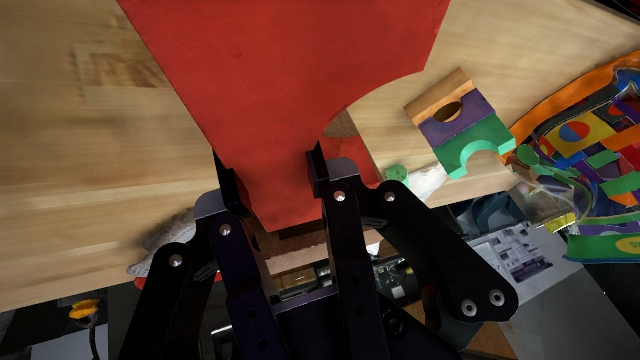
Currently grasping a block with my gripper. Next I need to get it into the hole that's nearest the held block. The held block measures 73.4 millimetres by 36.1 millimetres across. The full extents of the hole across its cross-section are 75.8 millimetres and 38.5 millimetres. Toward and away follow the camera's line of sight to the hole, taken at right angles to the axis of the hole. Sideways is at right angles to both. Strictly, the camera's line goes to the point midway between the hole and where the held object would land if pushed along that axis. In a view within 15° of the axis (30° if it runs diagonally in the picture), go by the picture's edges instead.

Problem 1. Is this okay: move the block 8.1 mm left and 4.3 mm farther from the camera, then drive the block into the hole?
No. That move goes the wrong way. Swing the block's tail end 12° right and 11° farther from the camera, pivoting on its leading end. Turn it 4° counterclockwise, as seen from its tail end. Shift the block 8.1 mm right and 4.3 mm farther from the camera. Then guide it straight in.
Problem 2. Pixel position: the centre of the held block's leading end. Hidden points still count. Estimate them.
[313, 195]
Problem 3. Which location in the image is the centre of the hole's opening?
[321, 204]
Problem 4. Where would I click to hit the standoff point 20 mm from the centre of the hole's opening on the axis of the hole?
[328, 191]
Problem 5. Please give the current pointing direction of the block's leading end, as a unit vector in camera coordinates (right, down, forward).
[0.02, 0.46, 0.89]
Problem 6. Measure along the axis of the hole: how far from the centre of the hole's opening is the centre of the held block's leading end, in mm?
13.1 mm
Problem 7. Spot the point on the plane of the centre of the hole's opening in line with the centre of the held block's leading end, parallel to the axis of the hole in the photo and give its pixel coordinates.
[309, 203]
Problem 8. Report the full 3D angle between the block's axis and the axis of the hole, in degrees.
16°
